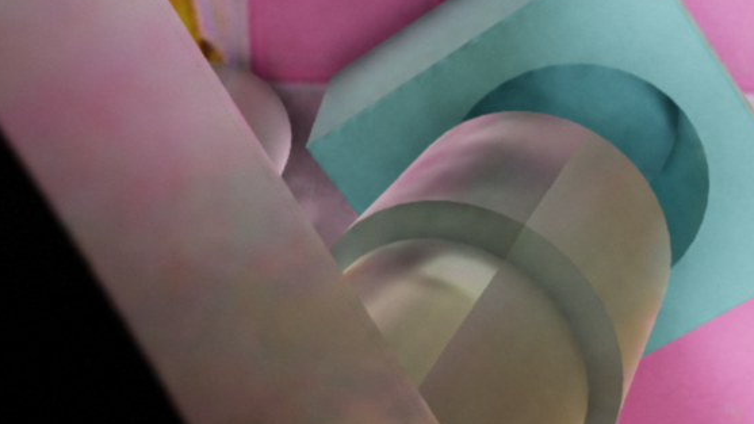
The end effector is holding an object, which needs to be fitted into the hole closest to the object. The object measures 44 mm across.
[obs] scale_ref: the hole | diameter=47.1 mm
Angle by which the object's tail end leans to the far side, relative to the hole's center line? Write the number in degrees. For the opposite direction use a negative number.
-4
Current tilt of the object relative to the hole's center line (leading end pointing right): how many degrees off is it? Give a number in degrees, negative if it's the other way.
17
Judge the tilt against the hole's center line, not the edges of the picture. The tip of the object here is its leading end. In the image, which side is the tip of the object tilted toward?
Right
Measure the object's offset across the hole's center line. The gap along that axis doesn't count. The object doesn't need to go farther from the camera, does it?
Yes, it does.
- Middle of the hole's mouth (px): [573, 189]
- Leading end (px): [530, 242]
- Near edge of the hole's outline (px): [558, 64]
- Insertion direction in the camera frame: [0.08, -0.34, 0.94]
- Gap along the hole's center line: 24.7 mm
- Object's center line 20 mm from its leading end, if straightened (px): [535, 305]
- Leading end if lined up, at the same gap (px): [583, 253]
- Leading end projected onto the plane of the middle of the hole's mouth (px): [525, 180]
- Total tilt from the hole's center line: 17°
